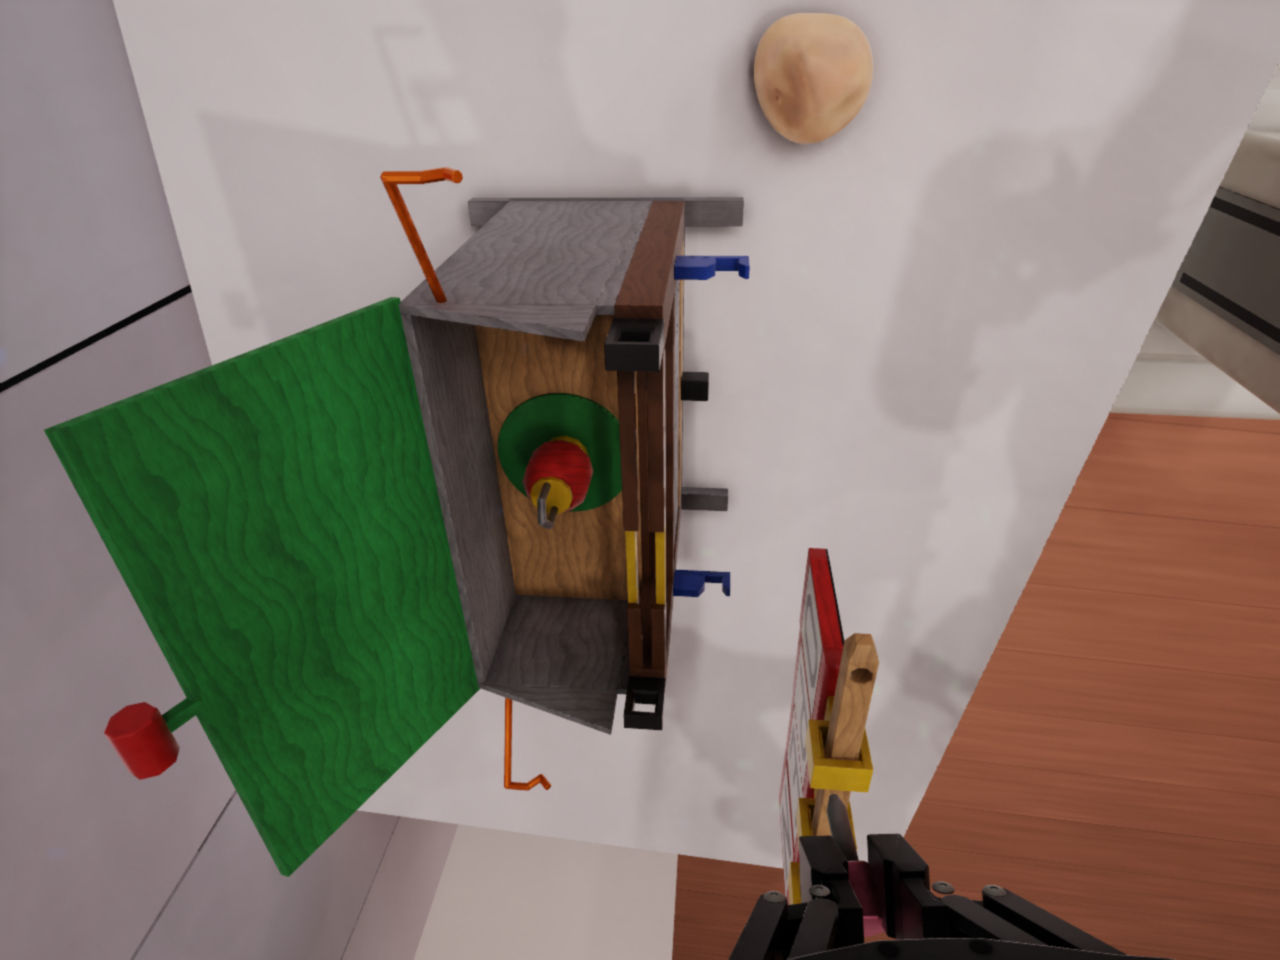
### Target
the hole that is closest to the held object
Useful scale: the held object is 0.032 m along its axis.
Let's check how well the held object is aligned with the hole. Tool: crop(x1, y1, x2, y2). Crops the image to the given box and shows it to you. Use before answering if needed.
crop(580, 590, 940, 950)
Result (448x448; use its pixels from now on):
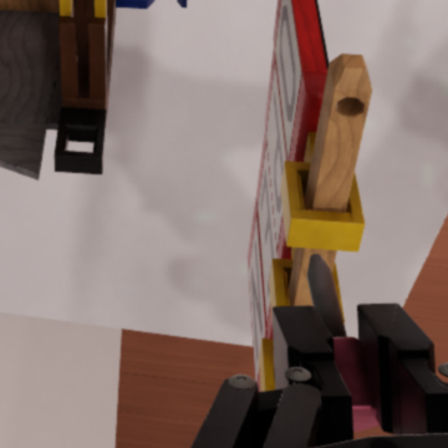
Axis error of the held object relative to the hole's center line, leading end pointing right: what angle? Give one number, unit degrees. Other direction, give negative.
-4
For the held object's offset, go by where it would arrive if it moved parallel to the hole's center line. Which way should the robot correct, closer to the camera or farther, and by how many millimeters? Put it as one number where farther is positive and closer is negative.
-5.0 mm
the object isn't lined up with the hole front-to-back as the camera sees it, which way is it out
back, away from the camera
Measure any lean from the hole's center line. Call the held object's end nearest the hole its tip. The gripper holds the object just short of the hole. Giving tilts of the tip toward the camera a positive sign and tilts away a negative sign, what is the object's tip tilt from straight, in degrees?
+9°
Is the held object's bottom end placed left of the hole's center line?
Yes
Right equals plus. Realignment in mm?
13.1 mm
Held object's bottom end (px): (315, 255)
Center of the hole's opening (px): (349, 107)
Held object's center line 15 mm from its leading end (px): (331, 327)
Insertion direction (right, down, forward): [0.10, -0.54, 0.83]
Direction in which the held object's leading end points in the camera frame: [-0.02, -0.66, 0.75]
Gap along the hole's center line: 35.3 mm
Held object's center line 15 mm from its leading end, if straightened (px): (324, 322)
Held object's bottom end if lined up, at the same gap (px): (375, 236)
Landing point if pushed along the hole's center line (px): (297, 126)
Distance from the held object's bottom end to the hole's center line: 14.0 mm
